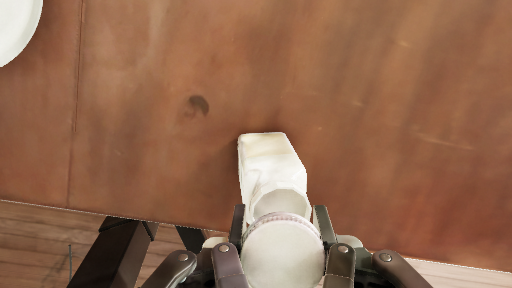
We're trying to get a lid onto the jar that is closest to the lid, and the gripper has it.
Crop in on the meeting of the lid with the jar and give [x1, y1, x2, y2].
[160, 98, 350, 288]
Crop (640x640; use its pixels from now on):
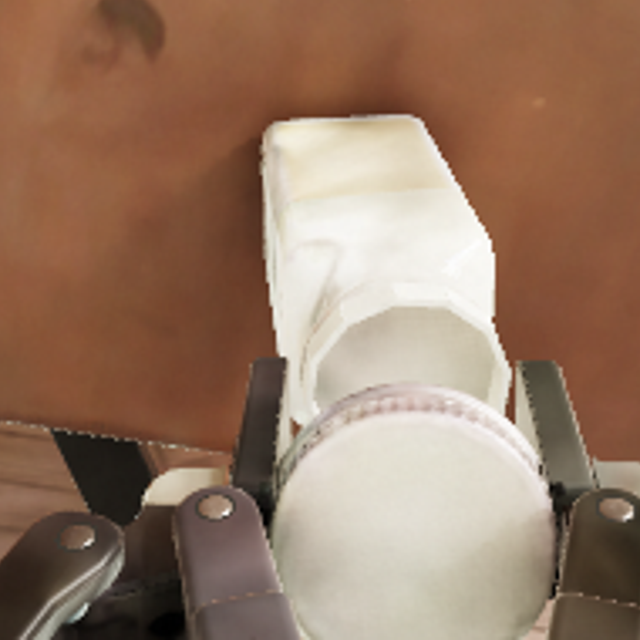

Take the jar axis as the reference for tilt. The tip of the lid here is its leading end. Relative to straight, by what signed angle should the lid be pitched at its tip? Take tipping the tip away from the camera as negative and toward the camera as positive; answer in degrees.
+15°

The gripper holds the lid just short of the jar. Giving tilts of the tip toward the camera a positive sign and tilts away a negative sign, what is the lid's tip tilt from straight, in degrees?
-15°

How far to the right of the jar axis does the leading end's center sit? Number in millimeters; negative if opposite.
-5.8

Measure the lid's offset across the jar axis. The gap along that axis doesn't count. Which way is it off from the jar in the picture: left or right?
Left

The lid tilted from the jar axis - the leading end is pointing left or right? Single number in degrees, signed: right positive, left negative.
2

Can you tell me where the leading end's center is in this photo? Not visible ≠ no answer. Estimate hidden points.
(409,521)

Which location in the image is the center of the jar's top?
(408,391)

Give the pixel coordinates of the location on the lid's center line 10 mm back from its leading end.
(413,550)

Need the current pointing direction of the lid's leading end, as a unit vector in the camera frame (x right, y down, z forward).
[0.01, -0.10, 0.99]

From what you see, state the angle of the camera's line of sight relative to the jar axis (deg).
32

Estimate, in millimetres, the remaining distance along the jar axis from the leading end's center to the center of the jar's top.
36.5 mm

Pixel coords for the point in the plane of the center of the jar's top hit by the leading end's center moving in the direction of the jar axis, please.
(376,396)

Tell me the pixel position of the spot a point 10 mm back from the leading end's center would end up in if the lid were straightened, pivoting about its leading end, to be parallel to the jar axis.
(420,564)
